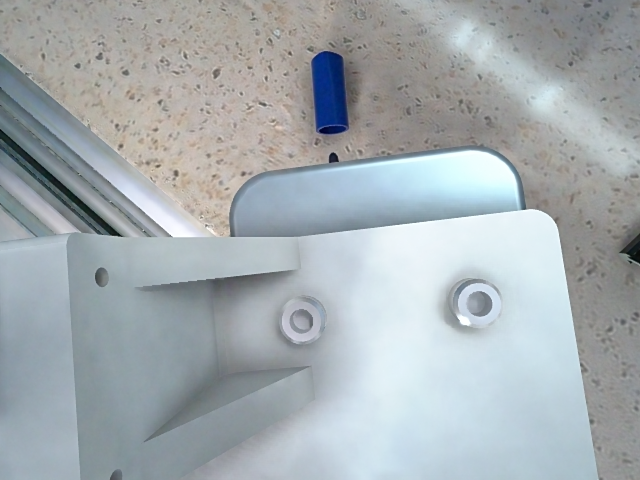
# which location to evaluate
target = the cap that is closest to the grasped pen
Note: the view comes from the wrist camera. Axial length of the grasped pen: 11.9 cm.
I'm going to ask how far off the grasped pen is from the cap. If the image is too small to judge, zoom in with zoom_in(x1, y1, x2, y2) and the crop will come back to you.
zoom_in(270, 90, 370, 190)
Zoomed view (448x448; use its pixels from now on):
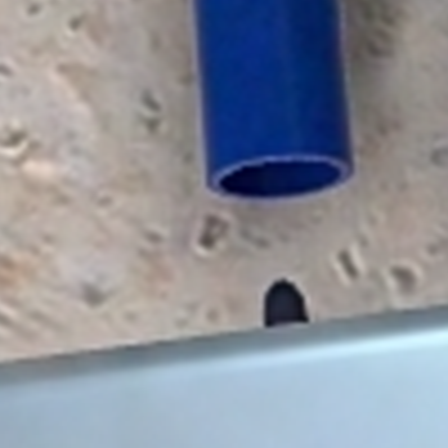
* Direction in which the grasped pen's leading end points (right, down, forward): [-0.09, -0.99, 0.04]
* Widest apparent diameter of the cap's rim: 120 px
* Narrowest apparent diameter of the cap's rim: 36 px
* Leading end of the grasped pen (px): (281, 279)
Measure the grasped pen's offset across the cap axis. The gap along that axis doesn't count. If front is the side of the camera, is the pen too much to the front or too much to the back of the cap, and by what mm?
Too much to the front, 8 mm.
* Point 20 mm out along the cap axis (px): (295, 372)
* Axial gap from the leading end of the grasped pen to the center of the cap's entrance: 12 mm
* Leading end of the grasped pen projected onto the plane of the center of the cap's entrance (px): (271, 154)
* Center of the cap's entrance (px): (280, 179)
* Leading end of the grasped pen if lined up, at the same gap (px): (289, 297)
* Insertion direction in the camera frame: [-0.08, -1.00, 0.00]
